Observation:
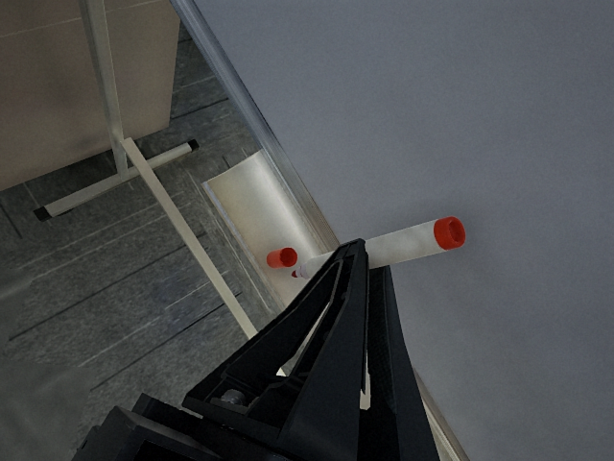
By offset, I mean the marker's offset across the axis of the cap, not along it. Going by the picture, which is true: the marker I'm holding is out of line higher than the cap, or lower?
lower

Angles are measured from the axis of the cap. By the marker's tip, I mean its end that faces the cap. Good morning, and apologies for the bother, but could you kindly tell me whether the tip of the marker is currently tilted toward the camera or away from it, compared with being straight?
Toward

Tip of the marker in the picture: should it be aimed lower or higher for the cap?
higher

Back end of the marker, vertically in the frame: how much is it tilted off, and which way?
6°, up
